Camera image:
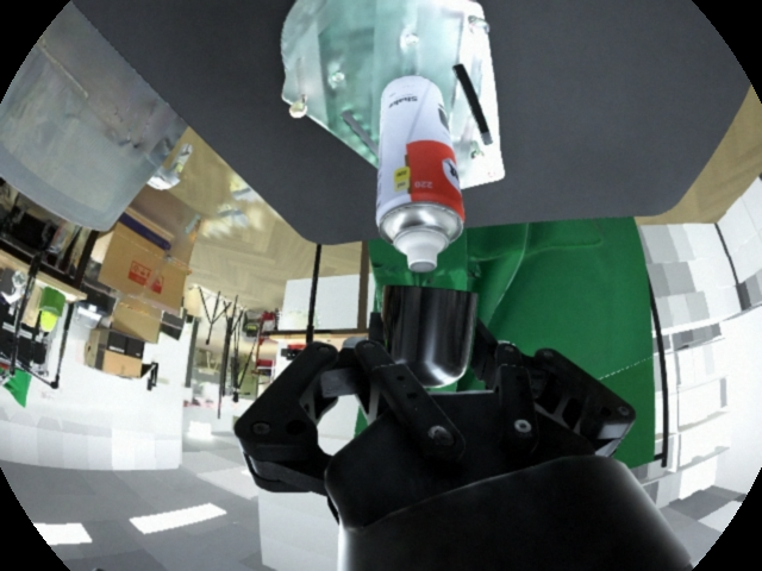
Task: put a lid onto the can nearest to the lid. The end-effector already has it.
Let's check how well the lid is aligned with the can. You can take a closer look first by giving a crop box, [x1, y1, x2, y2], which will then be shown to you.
[340, 210, 520, 390]
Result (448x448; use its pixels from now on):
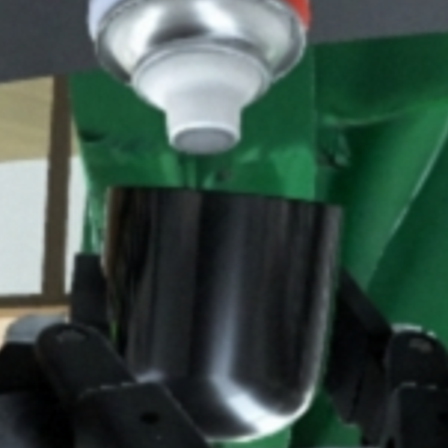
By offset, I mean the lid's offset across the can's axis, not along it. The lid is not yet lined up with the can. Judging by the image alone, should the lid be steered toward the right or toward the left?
Toward the left
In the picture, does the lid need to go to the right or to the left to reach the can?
It needs to go to the left.
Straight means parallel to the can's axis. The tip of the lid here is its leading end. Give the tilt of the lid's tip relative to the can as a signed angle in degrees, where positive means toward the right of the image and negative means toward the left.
+7°
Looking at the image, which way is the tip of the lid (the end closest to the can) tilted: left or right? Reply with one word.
right
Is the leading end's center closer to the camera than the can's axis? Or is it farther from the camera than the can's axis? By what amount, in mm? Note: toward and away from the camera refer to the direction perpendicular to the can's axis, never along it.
Farther, 7 mm
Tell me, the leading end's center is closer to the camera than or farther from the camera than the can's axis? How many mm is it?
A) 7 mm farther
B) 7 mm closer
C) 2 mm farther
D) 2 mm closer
A
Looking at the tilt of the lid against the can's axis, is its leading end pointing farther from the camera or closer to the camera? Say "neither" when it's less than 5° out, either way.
Closer
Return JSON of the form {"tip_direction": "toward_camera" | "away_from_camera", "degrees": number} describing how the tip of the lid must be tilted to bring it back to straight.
{"tip_direction": "away_from_camera", "degrees": 17}
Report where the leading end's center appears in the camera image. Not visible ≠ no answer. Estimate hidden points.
[226, 198]
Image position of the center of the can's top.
[204, 141]
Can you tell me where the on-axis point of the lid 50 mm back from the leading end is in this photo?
[202, 418]
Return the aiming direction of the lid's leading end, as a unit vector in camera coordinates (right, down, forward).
[0.10, -0.99, 0.05]
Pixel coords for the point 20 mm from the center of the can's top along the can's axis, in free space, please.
[206, 228]
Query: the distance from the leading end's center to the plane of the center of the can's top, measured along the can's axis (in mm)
11 mm
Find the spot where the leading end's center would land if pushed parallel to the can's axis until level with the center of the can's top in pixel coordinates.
[224, 153]
